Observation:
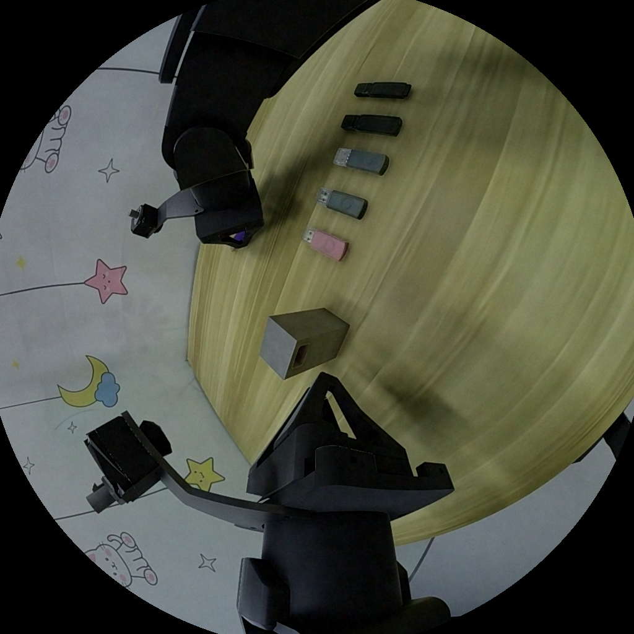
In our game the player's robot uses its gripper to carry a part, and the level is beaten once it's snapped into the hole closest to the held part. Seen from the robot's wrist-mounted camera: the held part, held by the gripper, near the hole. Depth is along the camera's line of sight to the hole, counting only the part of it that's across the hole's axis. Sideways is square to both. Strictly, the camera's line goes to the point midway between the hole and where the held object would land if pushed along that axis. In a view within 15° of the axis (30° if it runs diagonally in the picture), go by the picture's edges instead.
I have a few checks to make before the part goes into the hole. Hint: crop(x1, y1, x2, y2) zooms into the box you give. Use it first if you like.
crop(250, 320, 350, 420)
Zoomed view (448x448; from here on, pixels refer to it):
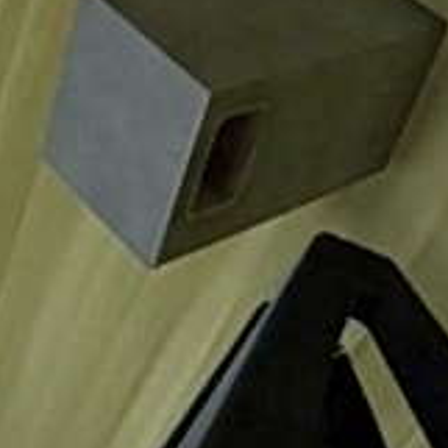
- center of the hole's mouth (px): (228, 161)
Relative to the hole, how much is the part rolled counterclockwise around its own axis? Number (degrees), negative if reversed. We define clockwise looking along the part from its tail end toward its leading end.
-7.1
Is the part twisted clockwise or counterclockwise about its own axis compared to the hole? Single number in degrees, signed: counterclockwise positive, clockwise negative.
-7.1
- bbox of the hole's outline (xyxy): [187, 104, 270, 217]
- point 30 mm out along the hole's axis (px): (361, 276)
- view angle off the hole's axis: 61.9 degrees
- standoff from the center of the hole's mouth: 16 mm
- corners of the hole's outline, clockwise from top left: (220, 119), (270, 104), (235, 199), (187, 217)
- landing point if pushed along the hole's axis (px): (236, 204)
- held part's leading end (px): (300, 261)
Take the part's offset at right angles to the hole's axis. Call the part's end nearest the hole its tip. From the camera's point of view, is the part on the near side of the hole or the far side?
The far side.
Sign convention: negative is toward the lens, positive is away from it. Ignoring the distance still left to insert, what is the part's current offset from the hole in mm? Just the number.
13
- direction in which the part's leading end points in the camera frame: [-0.67, -0.62, 0.41]
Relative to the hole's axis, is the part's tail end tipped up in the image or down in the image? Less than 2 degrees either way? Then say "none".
down
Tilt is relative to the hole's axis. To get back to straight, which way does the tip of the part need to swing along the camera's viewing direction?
Away from the camera
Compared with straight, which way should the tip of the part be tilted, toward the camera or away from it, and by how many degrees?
Away from the camera, 8.2°
